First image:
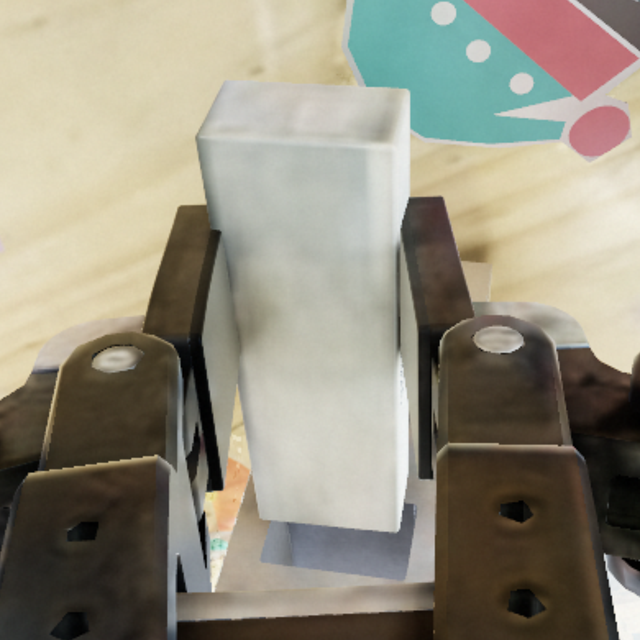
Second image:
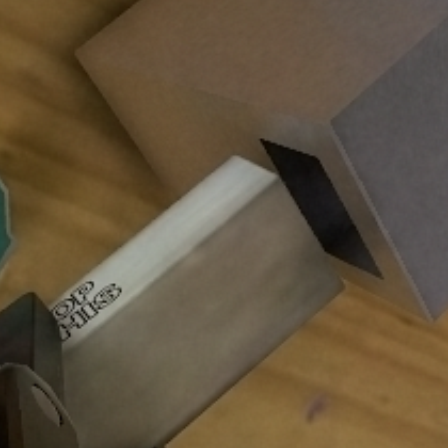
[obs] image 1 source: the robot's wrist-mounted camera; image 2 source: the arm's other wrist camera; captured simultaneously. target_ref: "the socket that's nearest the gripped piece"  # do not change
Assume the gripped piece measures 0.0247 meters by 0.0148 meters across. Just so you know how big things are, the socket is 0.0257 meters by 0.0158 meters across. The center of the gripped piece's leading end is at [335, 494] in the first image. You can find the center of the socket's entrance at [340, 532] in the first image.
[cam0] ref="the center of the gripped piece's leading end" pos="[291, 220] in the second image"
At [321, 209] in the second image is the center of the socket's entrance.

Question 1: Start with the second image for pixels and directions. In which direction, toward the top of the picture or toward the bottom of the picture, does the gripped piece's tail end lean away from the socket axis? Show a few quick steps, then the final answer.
Leading end at [291, 220]
30 mm back along its center line: [148, 340]
If it were straight, that would be at [154, 346]
The difference has a component of 7.9 px toward the top of the picture
At about 6.45 px/mm, that's 7.9 / 6.45 = 1.2 mm
Its tail end leans asin(1.2 / 30) = 2° that way, so its leading end points toward the bottom of the picture
Final answer: up

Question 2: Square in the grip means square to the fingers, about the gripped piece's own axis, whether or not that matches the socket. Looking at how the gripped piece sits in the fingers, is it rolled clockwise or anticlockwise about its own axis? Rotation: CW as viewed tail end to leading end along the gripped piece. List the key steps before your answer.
Across its leading end, its midline runs from [256, 163] to [324, 273]
Square in the fingers, that would run from [250, 160] to [331, 277]
So it's rolled about 11° clockwise
Final answer: clockwise

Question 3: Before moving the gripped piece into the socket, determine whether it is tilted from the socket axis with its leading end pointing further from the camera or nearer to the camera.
nearer

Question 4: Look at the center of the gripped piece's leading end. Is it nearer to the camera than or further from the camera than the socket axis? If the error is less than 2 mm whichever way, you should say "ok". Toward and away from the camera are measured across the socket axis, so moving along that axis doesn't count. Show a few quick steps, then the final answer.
The second image: leading end at [291, 220], socket at [321, 209]
The first image: leading end at [335, 494], socket at [340, 532]
Let g be the gap along the axis, d the offset away from the second image's camera, and s the offset downward in the second image
s ≈ -1.9 mm
In the second image it looks 4.8 mm out along the axis: 0.94 g + 0.33 d = 4.8
In the first image it looks 6.8 mm out along the axis: 0.54 g + 0.79 d - 0.28 s = 6.8
Solving: g = 3.1 mm, d = 5.8 mm
Final answer: further

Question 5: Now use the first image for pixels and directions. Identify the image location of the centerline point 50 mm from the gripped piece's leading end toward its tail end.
[318, 272]

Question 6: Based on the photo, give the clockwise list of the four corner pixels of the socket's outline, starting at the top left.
[279, 487], [418, 504], [405, 581], [258, 562]

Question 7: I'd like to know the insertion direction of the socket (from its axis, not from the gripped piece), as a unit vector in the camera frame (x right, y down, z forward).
[0.02, 0.65, 0.76]

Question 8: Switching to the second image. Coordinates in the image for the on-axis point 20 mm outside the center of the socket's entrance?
[229, 294]

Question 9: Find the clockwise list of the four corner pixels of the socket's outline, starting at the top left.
[257, 137], [317, 157], [385, 281], [325, 252]

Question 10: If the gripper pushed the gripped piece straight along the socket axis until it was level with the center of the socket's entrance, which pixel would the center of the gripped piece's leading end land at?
[304, 208]

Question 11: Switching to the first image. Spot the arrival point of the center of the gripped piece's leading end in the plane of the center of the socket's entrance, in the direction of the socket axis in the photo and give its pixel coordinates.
[336, 504]

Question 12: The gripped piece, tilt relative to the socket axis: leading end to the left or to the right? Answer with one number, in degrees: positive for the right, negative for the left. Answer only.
-1
